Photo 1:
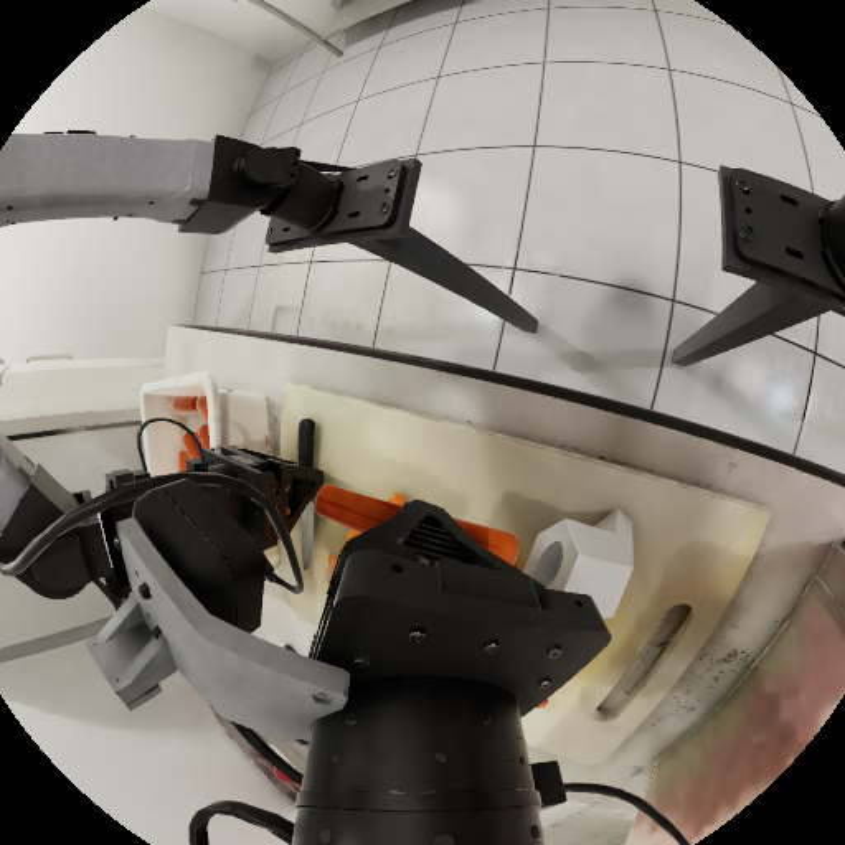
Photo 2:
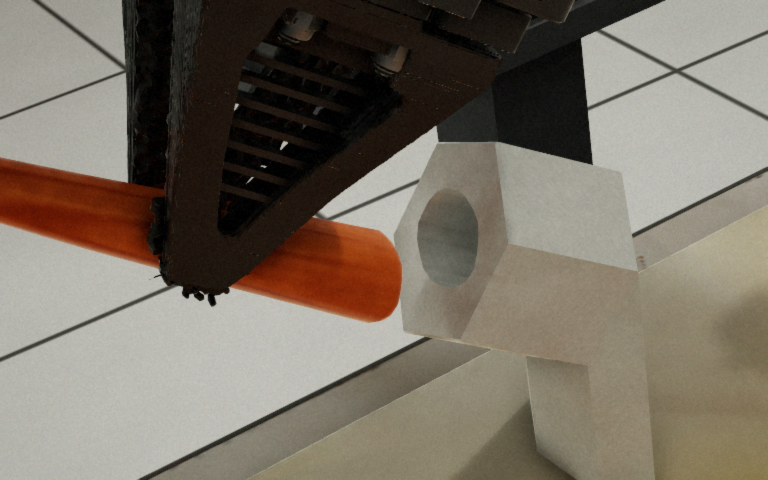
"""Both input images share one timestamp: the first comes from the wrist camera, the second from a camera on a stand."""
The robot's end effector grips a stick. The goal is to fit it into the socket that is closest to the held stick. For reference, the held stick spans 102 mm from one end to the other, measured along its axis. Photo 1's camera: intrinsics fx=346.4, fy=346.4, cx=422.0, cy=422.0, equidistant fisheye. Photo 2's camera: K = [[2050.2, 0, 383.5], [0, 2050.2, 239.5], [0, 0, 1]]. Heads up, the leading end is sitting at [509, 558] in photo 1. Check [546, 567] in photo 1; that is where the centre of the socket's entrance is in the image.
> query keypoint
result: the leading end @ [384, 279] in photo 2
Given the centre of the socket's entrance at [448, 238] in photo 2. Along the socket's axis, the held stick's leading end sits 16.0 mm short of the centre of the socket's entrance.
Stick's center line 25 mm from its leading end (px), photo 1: [465, 546]
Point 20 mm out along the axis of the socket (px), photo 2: [373, 223]
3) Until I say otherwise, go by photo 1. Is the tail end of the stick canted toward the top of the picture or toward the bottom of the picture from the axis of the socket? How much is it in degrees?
1 deg down
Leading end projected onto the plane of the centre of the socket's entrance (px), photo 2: [444, 291]
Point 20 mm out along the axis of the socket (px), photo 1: [512, 558]
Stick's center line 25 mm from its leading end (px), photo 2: [288, 257]
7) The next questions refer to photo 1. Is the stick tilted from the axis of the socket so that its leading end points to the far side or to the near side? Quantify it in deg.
1 deg to the far side
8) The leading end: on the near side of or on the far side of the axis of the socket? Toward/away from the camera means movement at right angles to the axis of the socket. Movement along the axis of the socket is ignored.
Far side
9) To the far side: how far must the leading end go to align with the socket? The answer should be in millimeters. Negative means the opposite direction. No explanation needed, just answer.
-12.5
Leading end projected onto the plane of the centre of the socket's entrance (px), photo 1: [535, 565]
